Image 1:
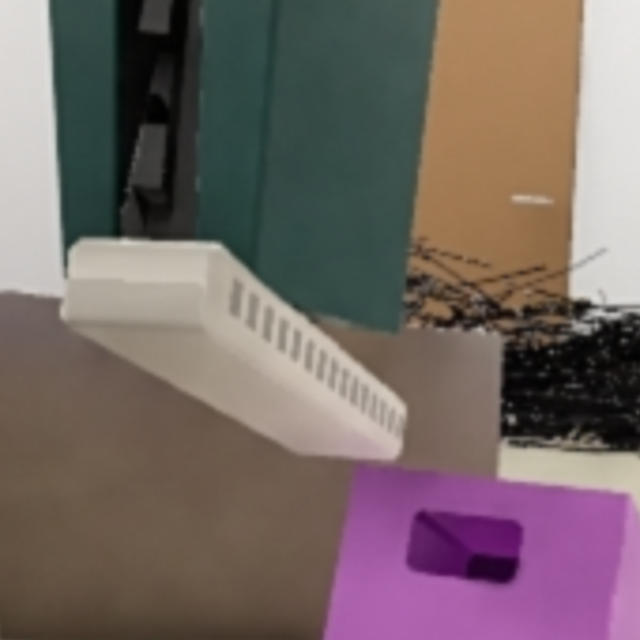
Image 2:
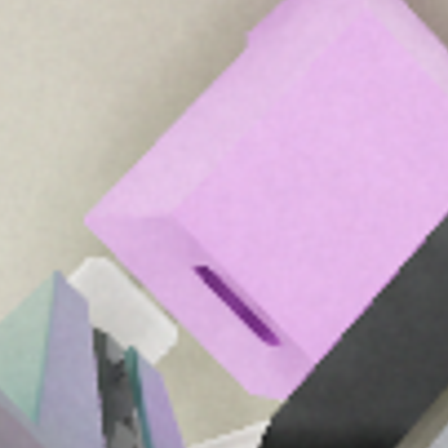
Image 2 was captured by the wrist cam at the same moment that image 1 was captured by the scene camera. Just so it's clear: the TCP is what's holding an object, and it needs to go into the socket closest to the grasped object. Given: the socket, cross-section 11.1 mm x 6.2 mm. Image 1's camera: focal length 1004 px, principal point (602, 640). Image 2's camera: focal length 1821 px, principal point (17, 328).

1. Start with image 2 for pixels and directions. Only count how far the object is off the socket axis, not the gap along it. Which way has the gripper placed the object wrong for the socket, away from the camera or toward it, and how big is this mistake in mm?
Toward the camera, 10.1 mm.
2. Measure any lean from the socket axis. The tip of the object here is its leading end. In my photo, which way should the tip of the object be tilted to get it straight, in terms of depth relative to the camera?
Away from the camera
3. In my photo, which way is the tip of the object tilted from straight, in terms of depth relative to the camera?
Toward the camera
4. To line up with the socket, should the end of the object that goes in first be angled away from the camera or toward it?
away
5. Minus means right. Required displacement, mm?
-7.6 mm
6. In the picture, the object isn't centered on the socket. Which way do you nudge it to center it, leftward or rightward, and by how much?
Rightward, 7.6 mm
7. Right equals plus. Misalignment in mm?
-7.6 mm
